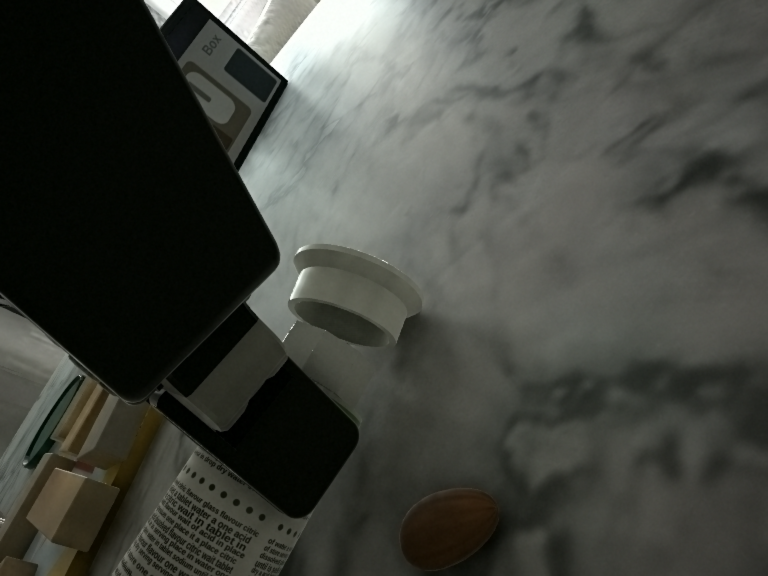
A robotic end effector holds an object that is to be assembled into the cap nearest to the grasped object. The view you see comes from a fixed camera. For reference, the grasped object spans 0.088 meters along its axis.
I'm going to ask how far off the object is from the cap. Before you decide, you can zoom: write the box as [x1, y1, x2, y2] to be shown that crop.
[100, 166, 510, 576]
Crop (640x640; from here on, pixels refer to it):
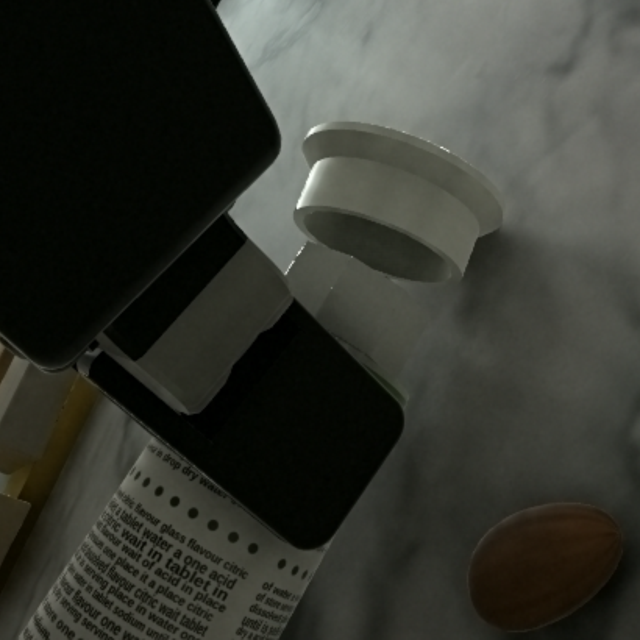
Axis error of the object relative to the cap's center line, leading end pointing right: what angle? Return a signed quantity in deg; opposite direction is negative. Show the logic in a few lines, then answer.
Leading end at [363, 284]
50 mm back along its center line: [171, 600]
If it were straight, that would be at [227, 626]
The difference has a component of 62.4 px left
At about 7.55 px/mm, that's 62.4 / 7.55 = 8.3 mm
Its rear end leans asin(8.3 / 50) = 10° that way, so its leading end points right
Answer: 10
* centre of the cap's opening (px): [377, 248]
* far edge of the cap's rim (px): [369, 268]
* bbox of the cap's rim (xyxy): [303, 211, 451, 282]
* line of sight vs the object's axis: 76 degrees
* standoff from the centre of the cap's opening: 6.3 mm
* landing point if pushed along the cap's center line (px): [377, 248]
